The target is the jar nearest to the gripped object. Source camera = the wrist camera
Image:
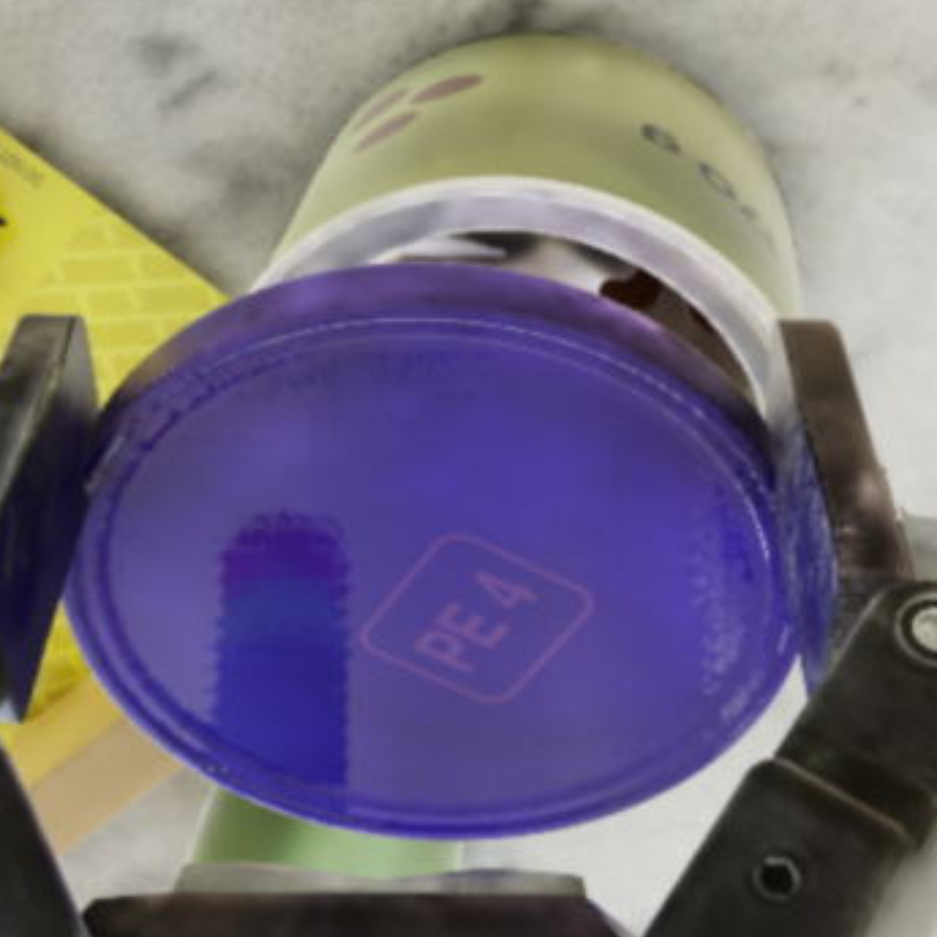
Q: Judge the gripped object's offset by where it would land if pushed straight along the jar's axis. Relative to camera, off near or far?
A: Near
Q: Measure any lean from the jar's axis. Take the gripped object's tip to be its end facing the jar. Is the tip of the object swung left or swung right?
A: It's swung left.
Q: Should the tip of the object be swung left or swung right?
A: It should be swung right.
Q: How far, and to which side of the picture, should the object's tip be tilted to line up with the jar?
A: 7° to the right
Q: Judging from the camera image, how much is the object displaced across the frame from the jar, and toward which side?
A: 7.1 mm toward the left
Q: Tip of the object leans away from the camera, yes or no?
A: No
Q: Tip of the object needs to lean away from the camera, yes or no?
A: Yes
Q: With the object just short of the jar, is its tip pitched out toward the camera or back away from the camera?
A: Out toward the camera
